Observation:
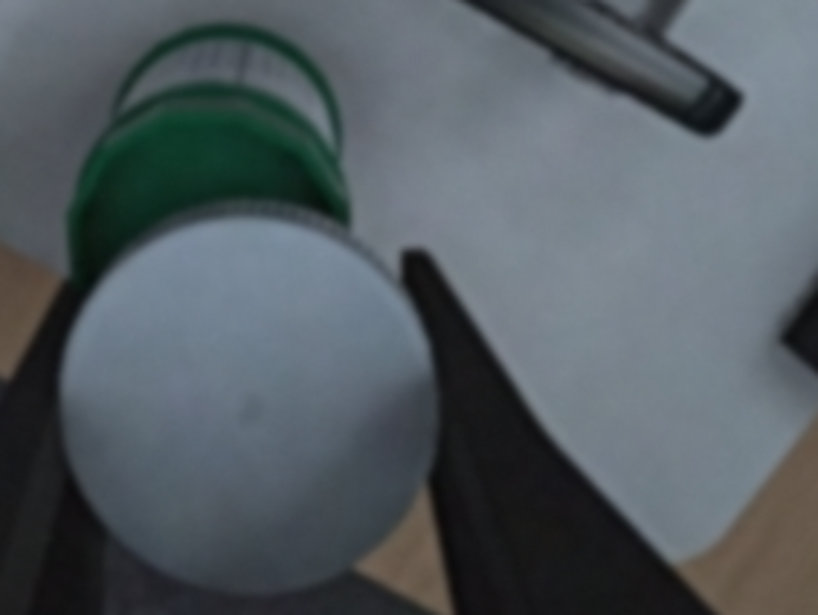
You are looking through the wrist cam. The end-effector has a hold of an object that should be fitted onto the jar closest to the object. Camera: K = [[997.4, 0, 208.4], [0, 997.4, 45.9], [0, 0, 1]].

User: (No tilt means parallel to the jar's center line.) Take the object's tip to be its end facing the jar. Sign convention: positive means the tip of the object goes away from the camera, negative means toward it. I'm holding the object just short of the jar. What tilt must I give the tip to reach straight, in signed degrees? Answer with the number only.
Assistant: -10
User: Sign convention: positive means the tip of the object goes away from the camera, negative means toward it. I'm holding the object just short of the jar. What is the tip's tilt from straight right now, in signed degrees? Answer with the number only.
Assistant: 10
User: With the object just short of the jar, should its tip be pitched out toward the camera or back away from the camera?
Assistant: Out toward the camera
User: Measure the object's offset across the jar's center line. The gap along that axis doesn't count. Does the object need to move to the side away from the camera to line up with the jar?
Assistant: No
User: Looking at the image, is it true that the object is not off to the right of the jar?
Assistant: No
